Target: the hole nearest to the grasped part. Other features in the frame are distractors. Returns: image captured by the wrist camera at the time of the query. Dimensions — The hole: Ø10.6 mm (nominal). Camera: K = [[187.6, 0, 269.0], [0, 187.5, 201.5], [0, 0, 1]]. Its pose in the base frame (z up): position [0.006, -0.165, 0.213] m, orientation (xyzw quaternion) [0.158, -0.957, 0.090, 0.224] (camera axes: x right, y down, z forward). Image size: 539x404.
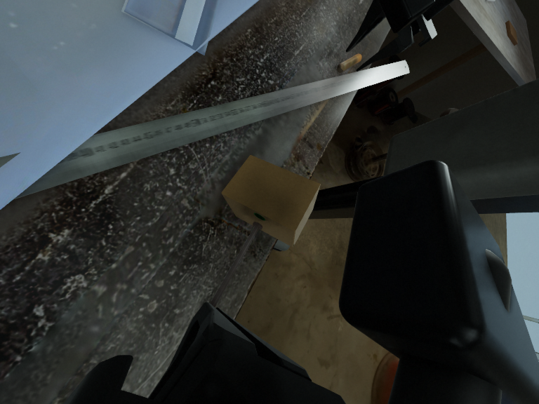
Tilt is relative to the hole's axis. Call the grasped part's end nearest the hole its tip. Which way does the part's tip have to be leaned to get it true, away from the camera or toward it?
Toward
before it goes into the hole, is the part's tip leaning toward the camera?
no
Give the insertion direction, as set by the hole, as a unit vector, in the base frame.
[-0.30, -0.96, 0.00]
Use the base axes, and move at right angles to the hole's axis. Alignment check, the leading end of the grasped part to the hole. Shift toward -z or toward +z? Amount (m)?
0.0022 m +z
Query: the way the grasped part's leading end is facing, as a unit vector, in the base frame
[-0.30, -0.94, -0.16]
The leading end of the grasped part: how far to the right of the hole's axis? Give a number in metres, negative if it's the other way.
+0.0027
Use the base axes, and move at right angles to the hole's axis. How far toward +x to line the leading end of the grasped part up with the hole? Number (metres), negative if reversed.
+0.0035
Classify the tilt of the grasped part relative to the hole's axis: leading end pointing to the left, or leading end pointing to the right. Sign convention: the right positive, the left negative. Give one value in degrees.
-2
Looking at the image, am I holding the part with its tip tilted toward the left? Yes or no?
Yes
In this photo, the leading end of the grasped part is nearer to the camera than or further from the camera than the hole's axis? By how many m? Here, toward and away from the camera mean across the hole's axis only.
Hard to tell from this view: somewhere between 0.0070 m nearer and 0.0080 m further. I'd look again from closer, or from another side.
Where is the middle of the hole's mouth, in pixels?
[259, 216]
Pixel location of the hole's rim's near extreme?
[260, 215]
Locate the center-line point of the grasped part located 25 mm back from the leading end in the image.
[244, 248]
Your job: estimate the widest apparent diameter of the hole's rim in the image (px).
12
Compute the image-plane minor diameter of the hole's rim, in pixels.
3
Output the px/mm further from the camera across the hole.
0.3
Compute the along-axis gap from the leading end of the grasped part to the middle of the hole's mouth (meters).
0.0052
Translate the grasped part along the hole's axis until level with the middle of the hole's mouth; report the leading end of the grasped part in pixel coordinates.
[261, 219]
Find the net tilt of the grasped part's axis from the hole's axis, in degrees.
9
